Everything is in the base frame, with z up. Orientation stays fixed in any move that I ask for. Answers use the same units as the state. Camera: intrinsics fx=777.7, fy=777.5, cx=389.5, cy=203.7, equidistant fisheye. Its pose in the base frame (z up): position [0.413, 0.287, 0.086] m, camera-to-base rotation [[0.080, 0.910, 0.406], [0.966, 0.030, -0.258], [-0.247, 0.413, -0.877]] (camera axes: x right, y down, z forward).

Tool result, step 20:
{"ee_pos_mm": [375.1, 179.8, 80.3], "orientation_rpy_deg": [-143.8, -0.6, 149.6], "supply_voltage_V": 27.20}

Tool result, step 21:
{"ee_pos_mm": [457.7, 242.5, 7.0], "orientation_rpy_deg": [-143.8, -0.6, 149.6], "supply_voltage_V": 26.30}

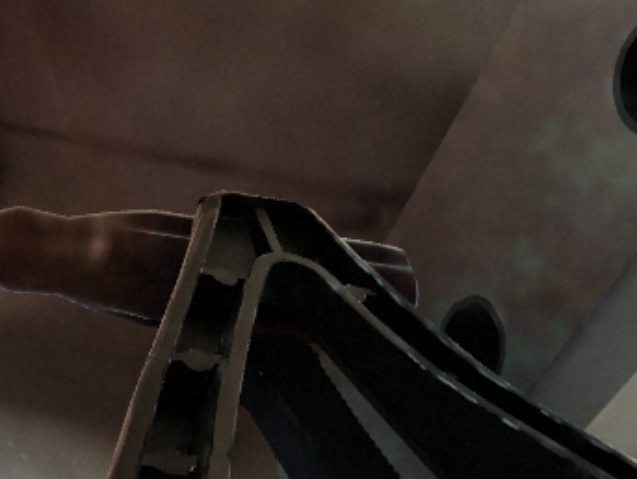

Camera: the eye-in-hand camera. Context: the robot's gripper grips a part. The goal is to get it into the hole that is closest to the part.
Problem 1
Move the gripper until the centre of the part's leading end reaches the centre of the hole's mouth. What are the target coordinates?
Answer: [470.0, 250.7, 1.4]
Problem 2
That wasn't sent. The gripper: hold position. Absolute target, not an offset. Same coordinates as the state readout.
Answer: [457.7, 242.5, 7.0]
